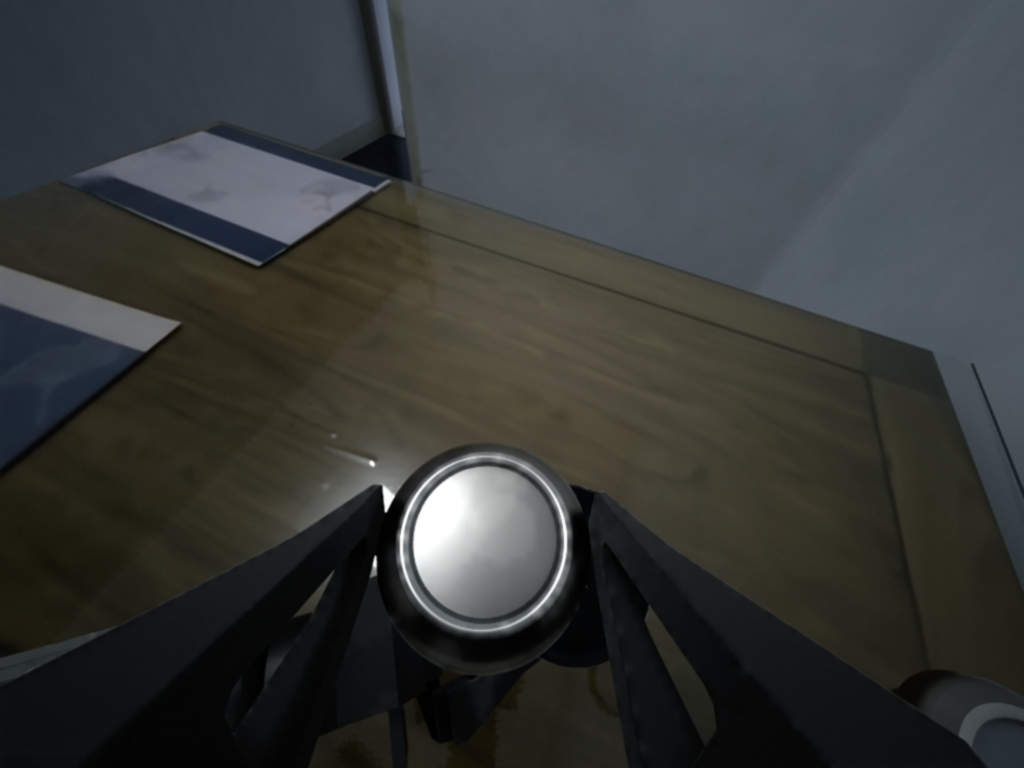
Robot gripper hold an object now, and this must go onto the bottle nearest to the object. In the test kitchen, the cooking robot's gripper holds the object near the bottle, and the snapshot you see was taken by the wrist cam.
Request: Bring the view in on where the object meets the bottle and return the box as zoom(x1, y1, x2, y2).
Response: zoom(80, 148, 700, 768)
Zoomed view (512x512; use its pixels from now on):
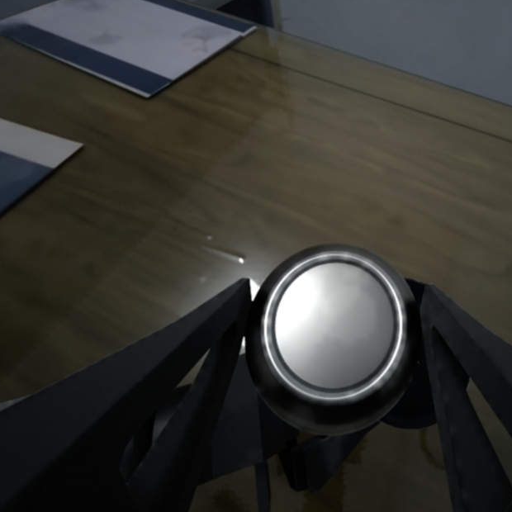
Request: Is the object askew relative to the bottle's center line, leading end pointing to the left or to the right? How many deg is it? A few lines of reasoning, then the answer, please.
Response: Leading end at [335, 326]
10 mm back along its center line: [335, 319]
If it were straight, that would be at [335, 320]
The difference has a component of 0.2 px to the left
At about 2.86 px/mm, that's 0.2 / 2.86 = 0.1 mm
Its tail end leans asin(0.1 / 10) = 1° that way, so its leading end points to the right
Answer: Right, 1°
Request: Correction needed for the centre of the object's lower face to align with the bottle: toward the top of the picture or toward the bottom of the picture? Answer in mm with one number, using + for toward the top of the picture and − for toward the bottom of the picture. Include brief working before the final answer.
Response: Leading end at [335, 326], bottle at [404, 342]
Gap along the axis ≈ 20.1 mm
Pushed straight on, it lands at [334, 336]
Its miss has a component of 6.0 px toward the top of the picture
Scale that way ≈ 2.53 px/mm
Offset = 6.0 / 2.53 = 2.4 mm
Answer: -2.4
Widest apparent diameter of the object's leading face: 188 px
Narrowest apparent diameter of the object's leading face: 171 px
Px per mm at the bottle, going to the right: 2.3
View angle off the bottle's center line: 15°
